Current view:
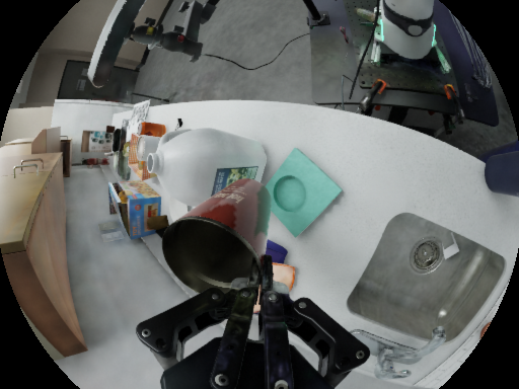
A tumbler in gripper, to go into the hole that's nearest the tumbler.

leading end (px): (248, 201)
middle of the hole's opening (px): (289, 193)
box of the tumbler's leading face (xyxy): [225, 178, 271, 222]
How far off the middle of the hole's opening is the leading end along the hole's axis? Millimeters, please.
Unclear at this size: probably 118 to 157 mm. A closer look would settle it.
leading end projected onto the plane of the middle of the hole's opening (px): (289, 193)
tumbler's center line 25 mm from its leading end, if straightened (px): (236, 203)
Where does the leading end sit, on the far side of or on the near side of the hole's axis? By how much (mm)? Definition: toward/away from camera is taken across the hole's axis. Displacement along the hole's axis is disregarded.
Hard to tell from this view: probably between 3.0 mm to the near side and 7.0 mm to the far side. A closer look or another angle would help.
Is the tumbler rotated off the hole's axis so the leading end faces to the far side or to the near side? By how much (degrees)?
20 degrees to the far side
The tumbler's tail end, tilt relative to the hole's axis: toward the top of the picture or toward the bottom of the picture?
down
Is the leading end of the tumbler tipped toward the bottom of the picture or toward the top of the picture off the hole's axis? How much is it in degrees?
19 degrees up
